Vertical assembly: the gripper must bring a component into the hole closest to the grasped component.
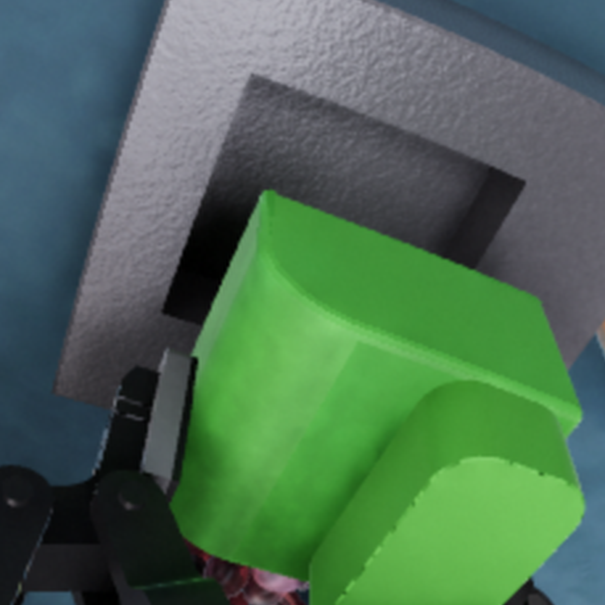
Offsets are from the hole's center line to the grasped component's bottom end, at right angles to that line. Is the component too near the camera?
No

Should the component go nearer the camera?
Yes
